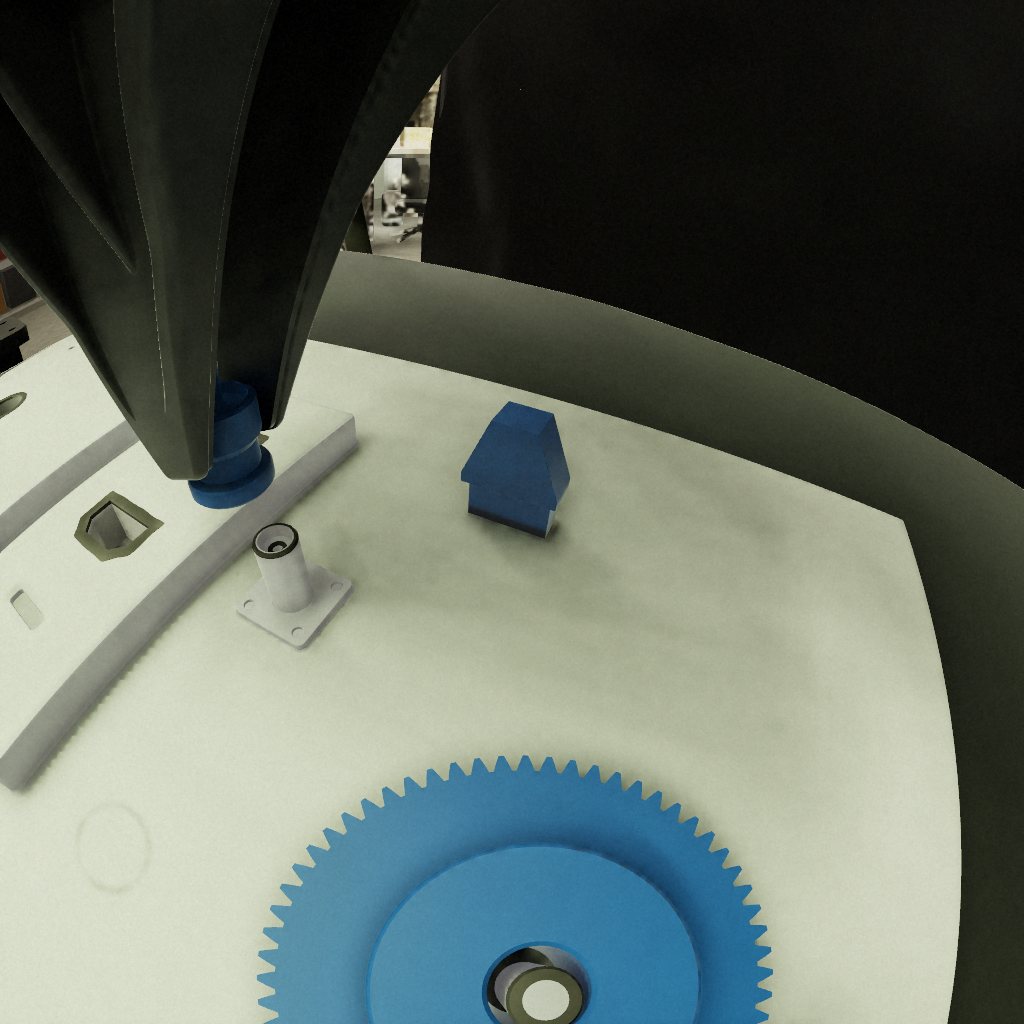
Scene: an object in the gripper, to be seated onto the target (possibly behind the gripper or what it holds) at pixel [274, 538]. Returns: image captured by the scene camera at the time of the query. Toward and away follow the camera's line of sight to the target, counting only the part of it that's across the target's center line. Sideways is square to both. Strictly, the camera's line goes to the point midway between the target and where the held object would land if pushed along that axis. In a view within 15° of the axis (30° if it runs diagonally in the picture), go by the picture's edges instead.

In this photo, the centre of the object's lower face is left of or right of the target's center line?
Left
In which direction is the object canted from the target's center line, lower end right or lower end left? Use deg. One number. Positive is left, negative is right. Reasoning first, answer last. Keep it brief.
Lower end at [233, 482]
10 mm back along its center line: [219, 429]
If it were straight, that would be at [219, 430]
The difference has a component of 0.7 px right
At about 6.32 px/mm, that's 0.7 / 6.32 = 0.1 mm
Its upper end leans asin(0.1 / 10) = 1° that way, so its lower end points left
Answer: 1
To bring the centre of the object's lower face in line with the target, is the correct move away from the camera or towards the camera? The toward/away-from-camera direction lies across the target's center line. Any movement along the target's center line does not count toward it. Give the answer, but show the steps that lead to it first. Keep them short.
Lower end at [233, 482], target at [274, 538]
Gap along the axis ≈ 9.7 mm
Pushed straight on, it lands at [247, 526]
Its miss has a component of 20.6 px away from the camera
Scale that way ≈ 3.78 px/mm
Offset = 20.6 / 3.78 = 5.4 mm
Answer: Towards
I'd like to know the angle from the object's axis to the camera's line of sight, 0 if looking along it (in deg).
57°
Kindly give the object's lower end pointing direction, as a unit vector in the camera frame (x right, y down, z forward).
[-0.09, 0.77, 0.64]
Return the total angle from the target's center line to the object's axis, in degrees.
1°
